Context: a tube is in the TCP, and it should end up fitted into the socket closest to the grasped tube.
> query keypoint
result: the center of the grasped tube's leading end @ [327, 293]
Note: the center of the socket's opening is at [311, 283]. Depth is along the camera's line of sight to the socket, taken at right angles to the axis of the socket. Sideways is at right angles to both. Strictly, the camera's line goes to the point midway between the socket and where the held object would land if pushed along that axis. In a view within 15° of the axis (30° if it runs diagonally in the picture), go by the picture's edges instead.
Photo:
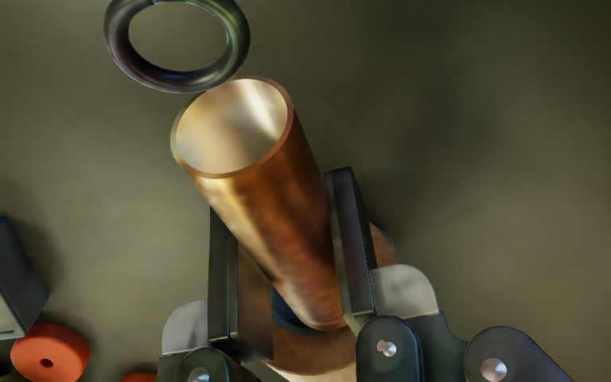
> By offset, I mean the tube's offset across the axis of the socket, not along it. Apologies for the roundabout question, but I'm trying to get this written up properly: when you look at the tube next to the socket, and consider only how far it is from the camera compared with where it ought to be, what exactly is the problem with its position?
It's too close to the camera

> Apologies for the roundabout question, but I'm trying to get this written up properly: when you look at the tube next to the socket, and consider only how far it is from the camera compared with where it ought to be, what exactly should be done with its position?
Move it farther from the camera

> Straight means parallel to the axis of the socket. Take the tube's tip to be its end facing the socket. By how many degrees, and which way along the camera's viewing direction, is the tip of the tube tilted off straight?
4° toward the camera

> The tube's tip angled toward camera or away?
toward

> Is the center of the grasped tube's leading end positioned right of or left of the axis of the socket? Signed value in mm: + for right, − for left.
3

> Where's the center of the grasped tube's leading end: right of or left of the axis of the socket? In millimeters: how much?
3 mm right

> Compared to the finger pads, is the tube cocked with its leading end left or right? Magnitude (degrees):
1° left

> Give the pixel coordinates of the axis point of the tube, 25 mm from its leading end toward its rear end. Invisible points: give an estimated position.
[308, 259]

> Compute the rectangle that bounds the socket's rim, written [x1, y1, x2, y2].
[267, 241, 355, 328]

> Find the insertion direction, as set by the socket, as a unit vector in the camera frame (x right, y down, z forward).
[0.20, 0.46, 0.86]

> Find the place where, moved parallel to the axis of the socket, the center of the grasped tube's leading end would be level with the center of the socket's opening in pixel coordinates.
[330, 297]
